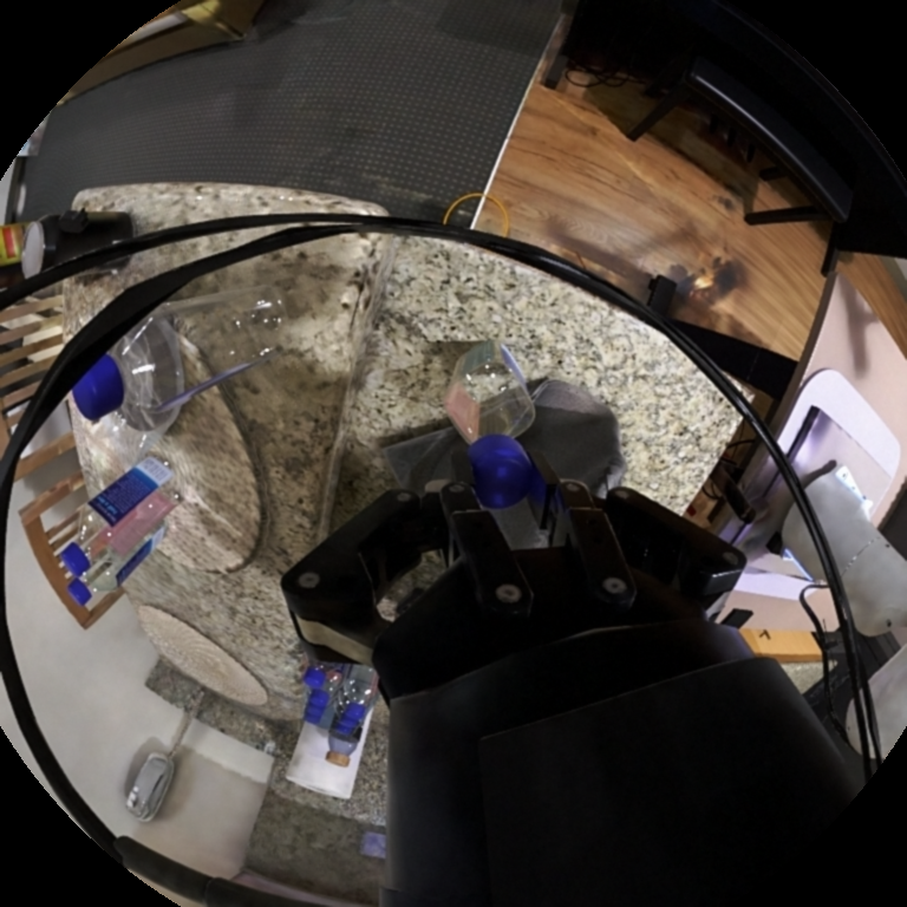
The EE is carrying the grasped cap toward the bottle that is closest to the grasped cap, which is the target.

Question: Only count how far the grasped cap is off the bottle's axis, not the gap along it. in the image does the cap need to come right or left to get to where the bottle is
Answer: left
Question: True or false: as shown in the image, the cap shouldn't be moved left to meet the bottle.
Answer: False
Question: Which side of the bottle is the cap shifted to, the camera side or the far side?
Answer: The camera side, 10 mm.
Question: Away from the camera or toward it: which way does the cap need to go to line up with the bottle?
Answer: away
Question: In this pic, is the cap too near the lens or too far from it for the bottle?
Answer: Too near
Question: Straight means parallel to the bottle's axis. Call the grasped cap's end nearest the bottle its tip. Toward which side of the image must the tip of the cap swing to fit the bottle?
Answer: Right
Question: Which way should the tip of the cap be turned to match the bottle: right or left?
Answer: Right
